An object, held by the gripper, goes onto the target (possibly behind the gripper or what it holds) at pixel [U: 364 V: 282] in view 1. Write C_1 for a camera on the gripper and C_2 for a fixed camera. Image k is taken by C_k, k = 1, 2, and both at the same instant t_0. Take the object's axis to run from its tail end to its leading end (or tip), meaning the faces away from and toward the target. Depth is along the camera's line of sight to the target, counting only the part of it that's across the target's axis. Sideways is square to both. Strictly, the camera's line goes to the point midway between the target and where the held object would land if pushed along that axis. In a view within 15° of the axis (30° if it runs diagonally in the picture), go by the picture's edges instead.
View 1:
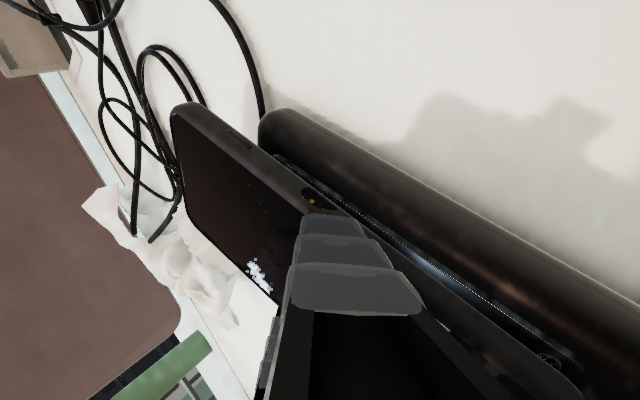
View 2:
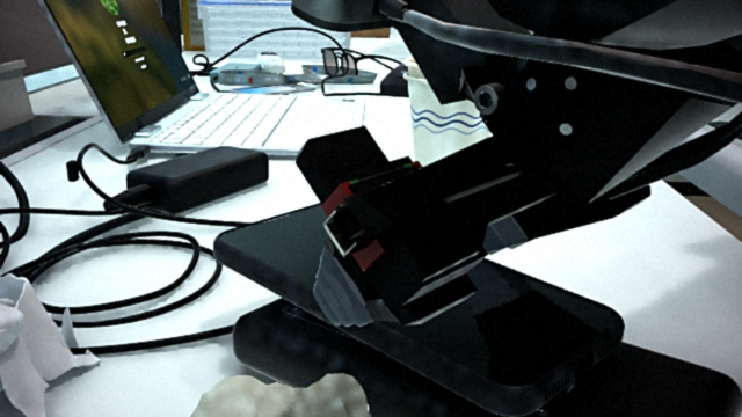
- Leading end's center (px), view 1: [318, 265]
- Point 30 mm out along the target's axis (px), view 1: [319, 337]
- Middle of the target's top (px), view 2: [440, 323]
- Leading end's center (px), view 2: [399, 295]
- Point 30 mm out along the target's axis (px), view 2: [443, 254]
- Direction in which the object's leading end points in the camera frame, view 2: [-0.05, 0.93, 0.35]
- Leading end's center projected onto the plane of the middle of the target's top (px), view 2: [399, 311]
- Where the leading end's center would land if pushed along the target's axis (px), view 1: [328, 256]
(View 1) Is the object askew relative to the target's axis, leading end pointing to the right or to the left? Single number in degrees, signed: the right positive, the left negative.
-3
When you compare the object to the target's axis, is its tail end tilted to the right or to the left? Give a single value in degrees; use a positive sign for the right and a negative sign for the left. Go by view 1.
3
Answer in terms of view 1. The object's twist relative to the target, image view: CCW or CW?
CW
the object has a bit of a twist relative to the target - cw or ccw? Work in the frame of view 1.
cw
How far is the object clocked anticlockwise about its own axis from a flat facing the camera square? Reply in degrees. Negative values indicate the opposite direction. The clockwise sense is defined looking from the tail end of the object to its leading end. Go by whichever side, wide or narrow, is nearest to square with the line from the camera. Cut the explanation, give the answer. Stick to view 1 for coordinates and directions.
9
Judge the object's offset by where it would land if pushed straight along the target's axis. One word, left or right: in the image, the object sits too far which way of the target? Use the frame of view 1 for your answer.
left
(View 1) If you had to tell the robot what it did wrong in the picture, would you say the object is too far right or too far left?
I'd say it's too far left.
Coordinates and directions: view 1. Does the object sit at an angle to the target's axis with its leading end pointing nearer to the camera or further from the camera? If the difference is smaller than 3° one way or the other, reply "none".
none
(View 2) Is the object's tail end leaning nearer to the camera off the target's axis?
Yes
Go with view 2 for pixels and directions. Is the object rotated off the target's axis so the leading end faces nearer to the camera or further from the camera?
Further
